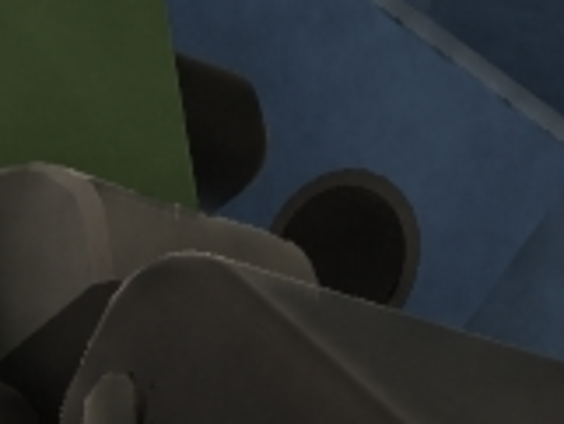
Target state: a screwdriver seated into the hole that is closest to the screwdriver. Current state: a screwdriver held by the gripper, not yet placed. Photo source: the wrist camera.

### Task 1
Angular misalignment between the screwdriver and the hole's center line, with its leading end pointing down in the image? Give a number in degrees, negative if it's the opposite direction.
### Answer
-7

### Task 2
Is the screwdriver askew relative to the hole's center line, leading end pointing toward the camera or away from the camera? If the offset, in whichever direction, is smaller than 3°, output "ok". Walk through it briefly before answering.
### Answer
If it were straight, the screwdriver would be seen about 39° from end-on
It's seen about 54° from end-on
Its back end leans 54 - 39 = 15° away from the camera, so its leading end points toward the camera
So: Toward
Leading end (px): (242, 152)
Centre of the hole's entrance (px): (338, 259)
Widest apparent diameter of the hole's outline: 156 px
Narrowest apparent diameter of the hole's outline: 127 px
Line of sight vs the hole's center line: 36°
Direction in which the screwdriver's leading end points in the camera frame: [0.80, 0.26, 0.55]
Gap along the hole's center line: 16.3 mm
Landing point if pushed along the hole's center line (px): (360, 211)
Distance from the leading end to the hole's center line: 4.2 mm
